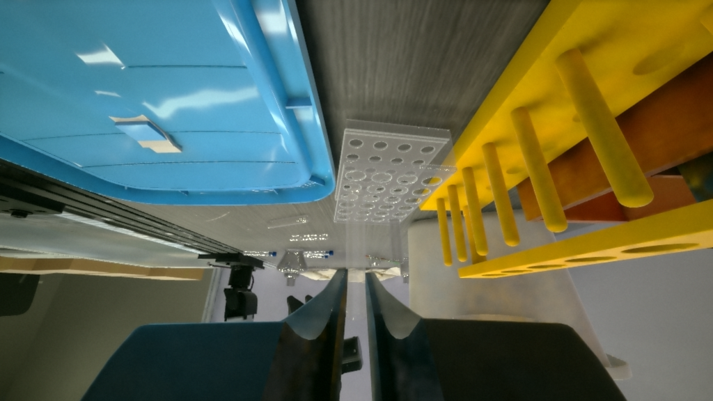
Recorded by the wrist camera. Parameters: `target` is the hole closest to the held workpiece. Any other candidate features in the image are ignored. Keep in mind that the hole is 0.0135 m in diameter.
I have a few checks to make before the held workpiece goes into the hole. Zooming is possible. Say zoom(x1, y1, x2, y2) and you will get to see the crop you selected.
zoom(300, 140, 410, 250)
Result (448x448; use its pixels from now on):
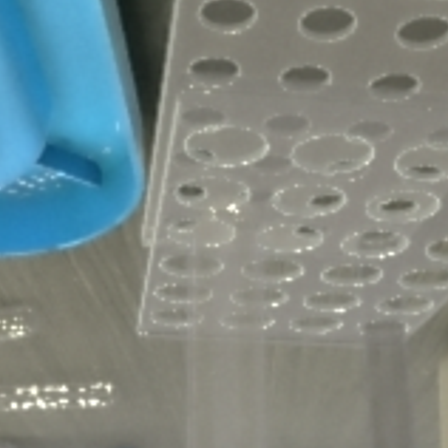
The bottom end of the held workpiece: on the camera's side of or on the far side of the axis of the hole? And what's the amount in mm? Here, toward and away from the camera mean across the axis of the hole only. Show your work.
Leading end at (225, 195), hole at (226, 147)
Gap along the axis ≈ 12.1 mm
Pushed straight in, it lands at (225, 128)
Its miss has a component of 18.9 px towards the camera
Scale that way ≈ 2.92 px/mm
Offset = 18.9 / 2.92 = 6.5 mm
Answer: Camera's side, 6.5 mm
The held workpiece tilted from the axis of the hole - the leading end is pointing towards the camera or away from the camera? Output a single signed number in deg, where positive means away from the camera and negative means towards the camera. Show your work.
If it were straight, the held workpiece would be seen about 64° from end-on
It's seen about 76° from end-on
Its rear end leans 76 - 64 = 12° away from the camera, so its leading end points towards the camera
Answer: -12
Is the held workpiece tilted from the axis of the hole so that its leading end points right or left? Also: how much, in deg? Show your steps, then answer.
Leading end at (225, 195)
30 mm back along its center line: (226, 384)
If it were straight, that would be at (223, 378)
The difference has a component of 2.9 px right
At about 6.64 px/mm, that's 2.9 / 6.64 = 0.4 mm
Its rear end leans asin(0.4 / 30) = 1° that way, so its leading end points left
Answer: Left, 1°
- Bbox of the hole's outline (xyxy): [186, 127, 266, 166]
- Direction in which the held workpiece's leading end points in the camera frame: [-0.01, -0.98, 0.18]
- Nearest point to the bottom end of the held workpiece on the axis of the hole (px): (225, 211)
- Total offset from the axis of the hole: 6.5 mm
